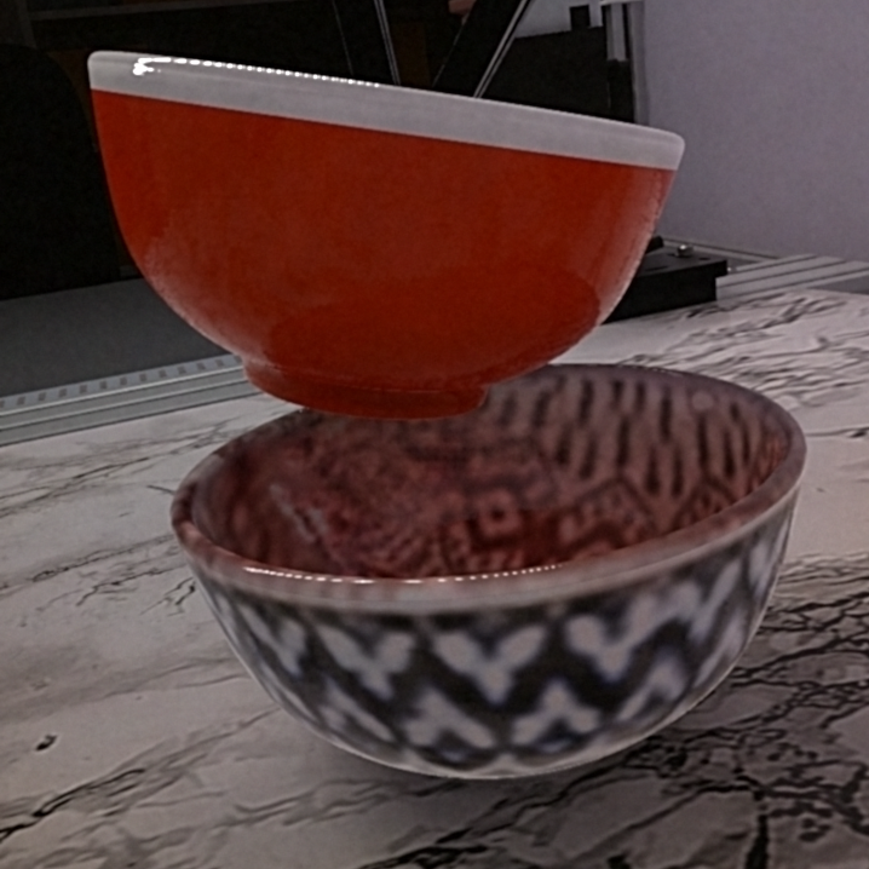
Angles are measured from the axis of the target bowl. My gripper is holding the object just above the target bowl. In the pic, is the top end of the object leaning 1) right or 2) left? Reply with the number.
1
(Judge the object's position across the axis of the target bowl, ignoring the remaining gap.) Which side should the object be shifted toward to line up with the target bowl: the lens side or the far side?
the lens side
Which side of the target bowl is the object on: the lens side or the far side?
the far side
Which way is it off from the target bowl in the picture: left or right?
Left
